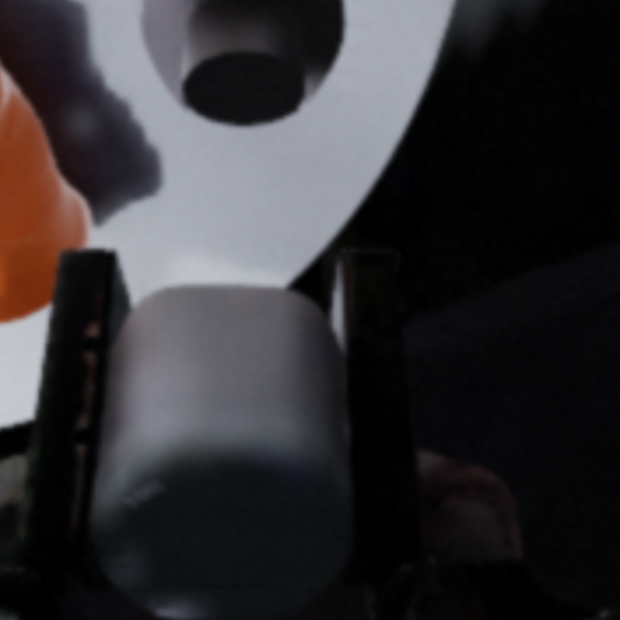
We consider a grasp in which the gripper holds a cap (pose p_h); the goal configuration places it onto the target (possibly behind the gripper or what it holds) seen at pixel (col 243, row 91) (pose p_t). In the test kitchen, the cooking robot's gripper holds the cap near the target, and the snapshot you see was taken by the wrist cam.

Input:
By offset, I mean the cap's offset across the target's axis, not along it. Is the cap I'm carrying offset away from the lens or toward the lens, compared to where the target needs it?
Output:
It's offset away from the lens.
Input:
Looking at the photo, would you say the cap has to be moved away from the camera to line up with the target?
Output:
No
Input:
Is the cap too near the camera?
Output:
No
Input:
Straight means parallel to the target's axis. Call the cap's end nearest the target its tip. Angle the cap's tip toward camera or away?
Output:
toward
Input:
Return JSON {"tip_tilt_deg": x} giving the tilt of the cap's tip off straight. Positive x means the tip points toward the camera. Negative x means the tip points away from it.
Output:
{"tip_tilt_deg": -10}
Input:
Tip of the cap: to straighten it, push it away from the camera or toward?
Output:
Toward
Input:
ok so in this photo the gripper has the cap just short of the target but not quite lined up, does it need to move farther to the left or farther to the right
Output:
farther to the right
